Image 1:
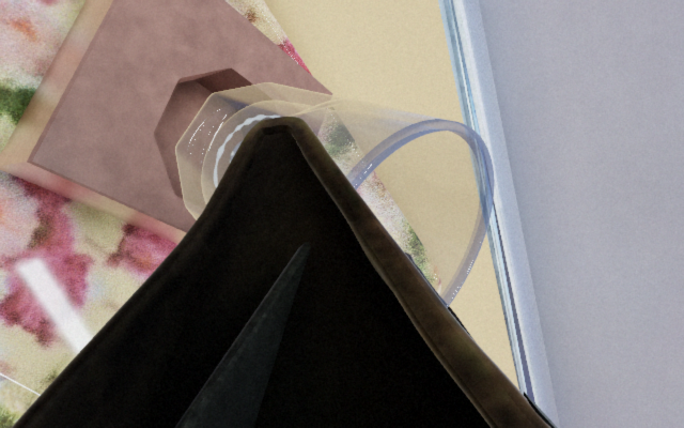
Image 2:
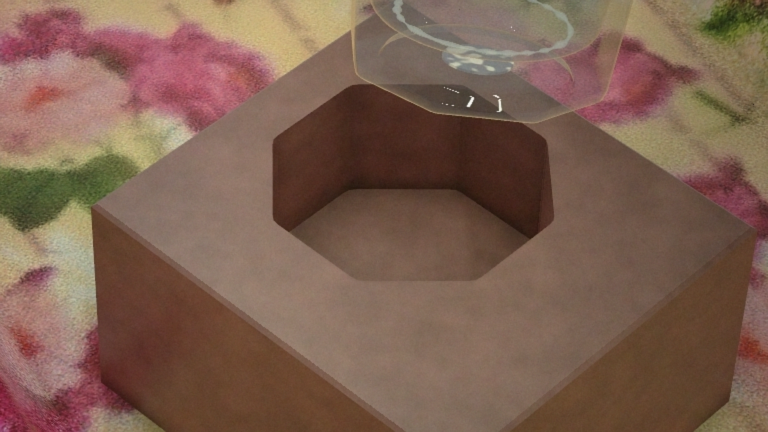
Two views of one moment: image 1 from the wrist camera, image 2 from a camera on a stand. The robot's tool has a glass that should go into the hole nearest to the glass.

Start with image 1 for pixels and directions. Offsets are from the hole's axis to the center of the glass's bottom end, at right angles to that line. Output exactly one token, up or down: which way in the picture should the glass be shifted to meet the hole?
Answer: up
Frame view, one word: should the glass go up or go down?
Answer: up
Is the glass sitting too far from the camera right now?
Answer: No
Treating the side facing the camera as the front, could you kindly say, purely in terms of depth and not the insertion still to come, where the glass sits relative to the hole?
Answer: In front of it
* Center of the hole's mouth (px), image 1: (228, 143)
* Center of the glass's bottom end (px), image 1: (244, 156)
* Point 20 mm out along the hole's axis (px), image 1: (259, 140)
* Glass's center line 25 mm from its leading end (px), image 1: (289, 183)
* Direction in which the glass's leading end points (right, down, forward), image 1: [-0.66, -0.40, 0.64]
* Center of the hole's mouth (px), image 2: (411, 179)
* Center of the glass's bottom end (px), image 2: (475, 71)
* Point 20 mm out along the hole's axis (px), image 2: (415, 101)
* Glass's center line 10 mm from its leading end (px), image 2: (483, 21)
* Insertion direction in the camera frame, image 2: [-0.03, 0.70, 0.71]
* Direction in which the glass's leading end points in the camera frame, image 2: [-0.13, 0.90, 0.42]
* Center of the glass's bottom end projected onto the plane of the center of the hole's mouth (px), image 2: (469, 169)
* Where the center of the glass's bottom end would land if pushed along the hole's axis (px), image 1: (205, 159)
